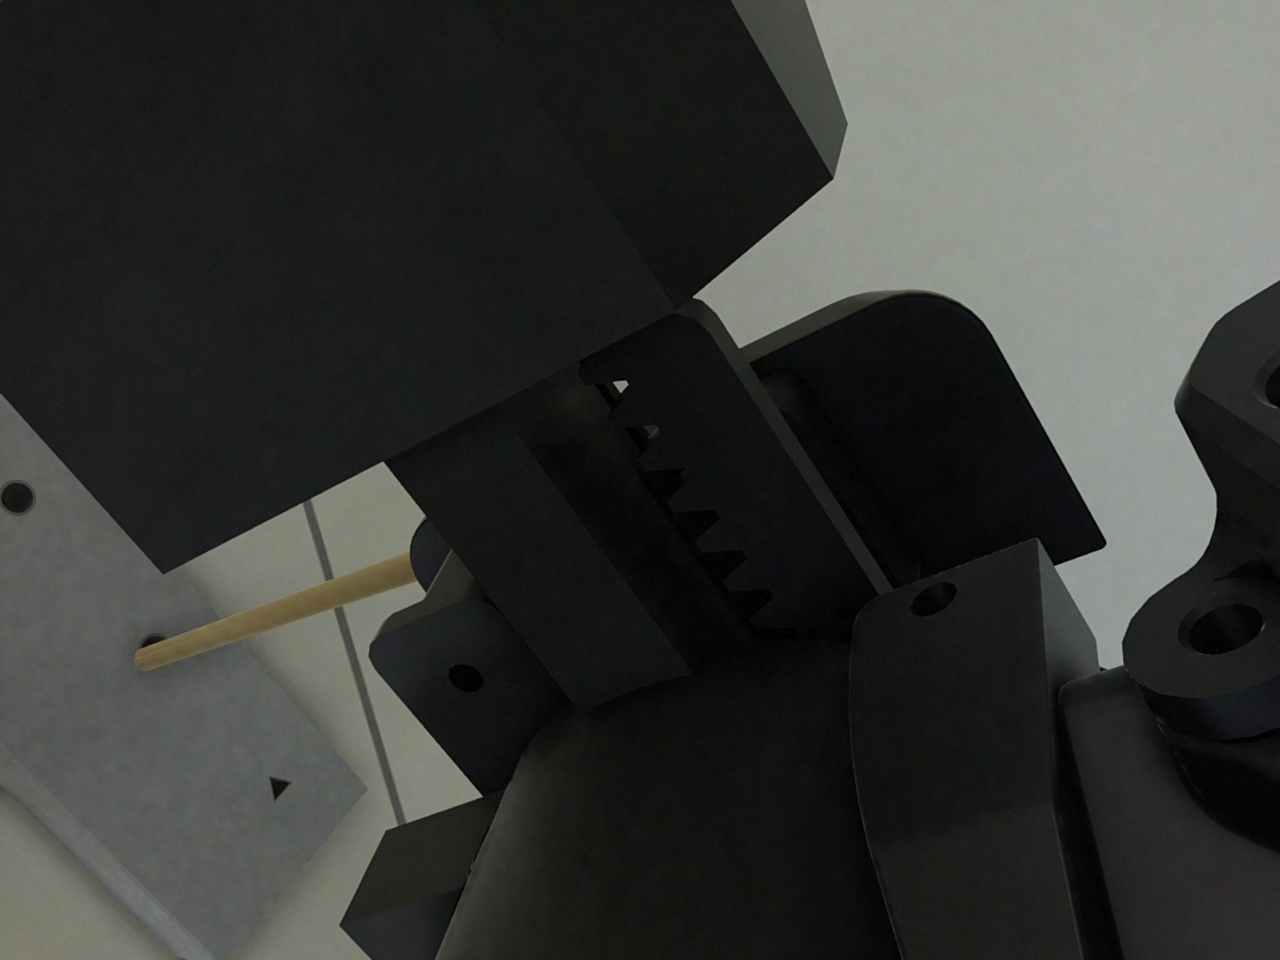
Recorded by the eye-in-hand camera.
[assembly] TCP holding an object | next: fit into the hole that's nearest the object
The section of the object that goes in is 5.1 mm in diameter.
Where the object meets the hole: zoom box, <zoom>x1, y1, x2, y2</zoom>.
<zoom>30, 560, 230, 760</zoom>
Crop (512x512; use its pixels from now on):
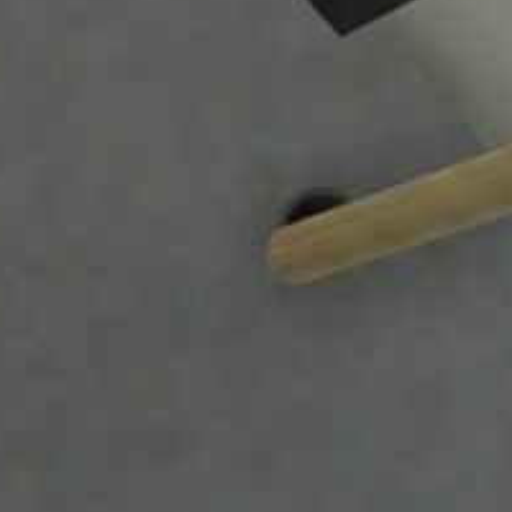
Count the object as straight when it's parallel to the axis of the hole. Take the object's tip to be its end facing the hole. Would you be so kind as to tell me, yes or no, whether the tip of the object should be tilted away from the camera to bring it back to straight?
Yes
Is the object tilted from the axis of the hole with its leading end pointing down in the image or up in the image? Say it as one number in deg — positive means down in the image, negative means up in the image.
9
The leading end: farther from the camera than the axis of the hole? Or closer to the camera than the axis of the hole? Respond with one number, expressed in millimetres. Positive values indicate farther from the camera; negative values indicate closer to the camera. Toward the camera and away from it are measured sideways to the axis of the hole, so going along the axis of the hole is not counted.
-7.1
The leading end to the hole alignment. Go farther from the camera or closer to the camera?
farther
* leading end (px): [288, 256]
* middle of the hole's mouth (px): [320, 231]
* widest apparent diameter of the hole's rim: 75 px
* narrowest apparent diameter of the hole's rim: 71 px
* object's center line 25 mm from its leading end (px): [457, 198]
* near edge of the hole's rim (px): [284, 233]
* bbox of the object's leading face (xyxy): [262, 227, 315, 285]
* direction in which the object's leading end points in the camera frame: [-0.77, 0.27, 0.58]
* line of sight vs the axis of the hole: 24°
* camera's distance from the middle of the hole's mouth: 32.9 cm
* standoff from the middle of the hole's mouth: 9.6 mm
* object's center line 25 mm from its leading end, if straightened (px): [421, 248]
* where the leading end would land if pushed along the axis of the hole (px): [242, 259]
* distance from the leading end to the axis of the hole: 7.4 mm
